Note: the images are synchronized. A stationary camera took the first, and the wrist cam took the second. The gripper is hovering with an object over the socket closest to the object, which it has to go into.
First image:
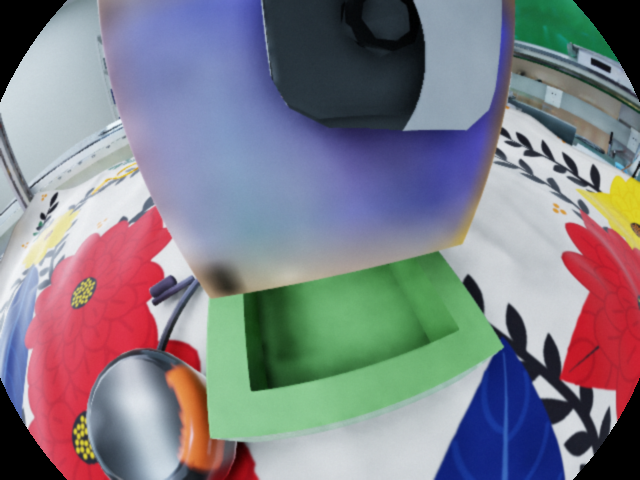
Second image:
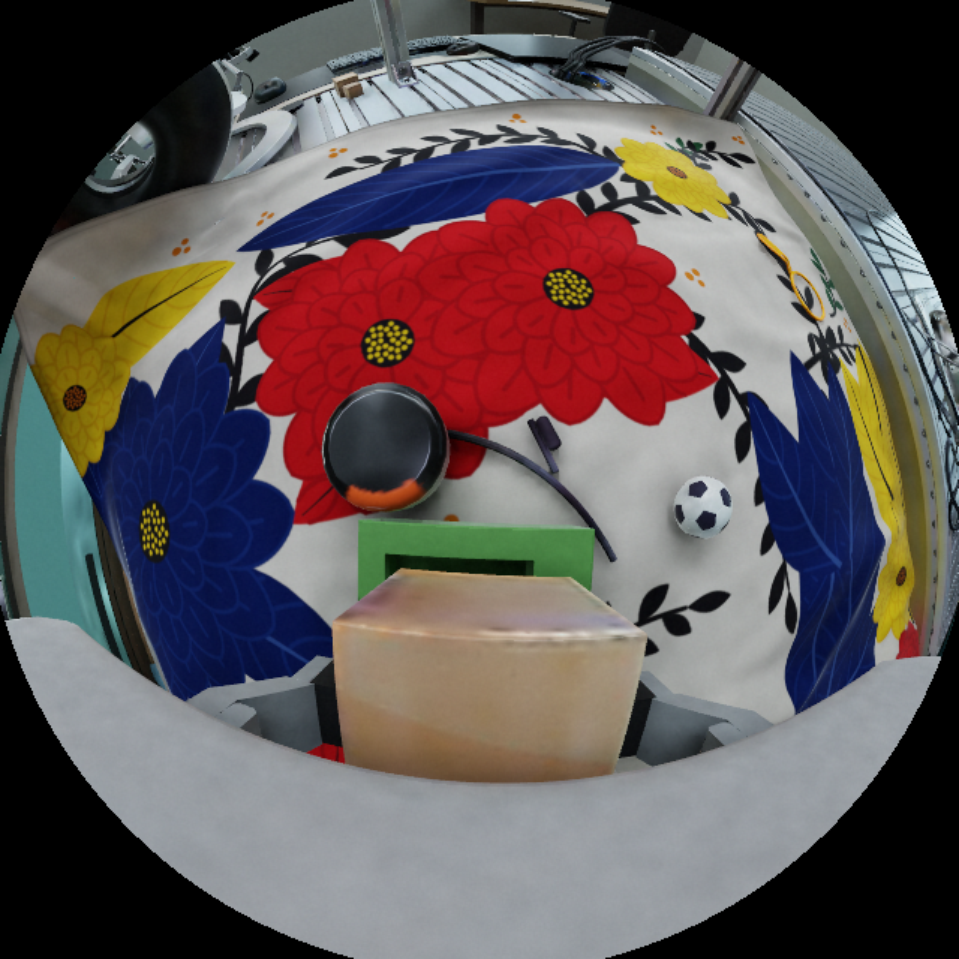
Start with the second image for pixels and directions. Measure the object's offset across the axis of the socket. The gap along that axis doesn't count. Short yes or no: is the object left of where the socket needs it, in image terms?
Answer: No
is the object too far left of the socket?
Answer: no
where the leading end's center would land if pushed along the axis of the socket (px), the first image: (324, 260)
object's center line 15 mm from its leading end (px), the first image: (316, 149)
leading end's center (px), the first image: (319, 197)
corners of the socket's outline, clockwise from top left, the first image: (242, 239), (381, 211), (459, 329), (250, 391)
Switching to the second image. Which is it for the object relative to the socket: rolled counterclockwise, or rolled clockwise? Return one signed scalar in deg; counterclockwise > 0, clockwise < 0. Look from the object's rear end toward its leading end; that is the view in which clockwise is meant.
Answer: -1
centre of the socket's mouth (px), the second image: (456, 629)
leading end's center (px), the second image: (481, 653)
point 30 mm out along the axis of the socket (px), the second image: (452, 658)
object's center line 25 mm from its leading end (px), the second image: (481, 688)
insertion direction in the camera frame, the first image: [0.07, 0.74, 0.67]
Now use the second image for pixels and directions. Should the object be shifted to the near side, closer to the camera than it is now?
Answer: No
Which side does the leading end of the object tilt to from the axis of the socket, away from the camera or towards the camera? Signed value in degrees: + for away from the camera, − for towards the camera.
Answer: 0
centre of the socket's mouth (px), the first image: (334, 280)
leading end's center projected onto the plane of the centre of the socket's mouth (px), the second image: (480, 628)
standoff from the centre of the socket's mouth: 26.9 mm
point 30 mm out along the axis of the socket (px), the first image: (331, 206)
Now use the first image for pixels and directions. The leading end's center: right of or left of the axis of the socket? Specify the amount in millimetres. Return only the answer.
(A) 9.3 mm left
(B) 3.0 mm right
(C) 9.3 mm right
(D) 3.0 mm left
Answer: D
